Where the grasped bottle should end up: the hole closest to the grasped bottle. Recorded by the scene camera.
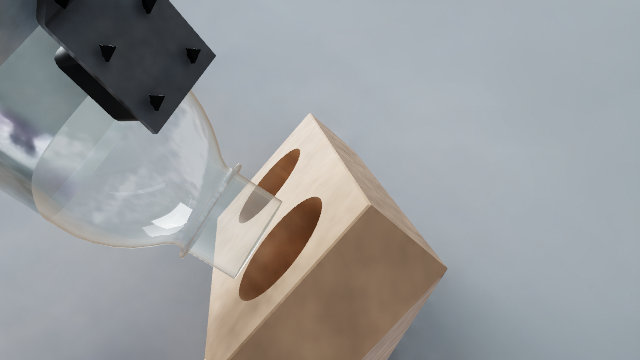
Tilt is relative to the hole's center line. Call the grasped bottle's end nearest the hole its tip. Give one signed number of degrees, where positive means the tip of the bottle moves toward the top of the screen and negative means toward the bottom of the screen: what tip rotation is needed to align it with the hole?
-6

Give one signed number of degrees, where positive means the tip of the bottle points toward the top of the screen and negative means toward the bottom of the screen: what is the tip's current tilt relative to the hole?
6

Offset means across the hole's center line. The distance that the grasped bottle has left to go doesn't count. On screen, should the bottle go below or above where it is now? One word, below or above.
above

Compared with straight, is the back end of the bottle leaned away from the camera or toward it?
Away from the camera

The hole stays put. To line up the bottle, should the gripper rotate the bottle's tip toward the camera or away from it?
Rotate the tip 13° away from the camera.

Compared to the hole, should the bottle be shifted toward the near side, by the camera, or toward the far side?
Toward the near side, 7 mm.

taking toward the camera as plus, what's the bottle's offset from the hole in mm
-7 mm
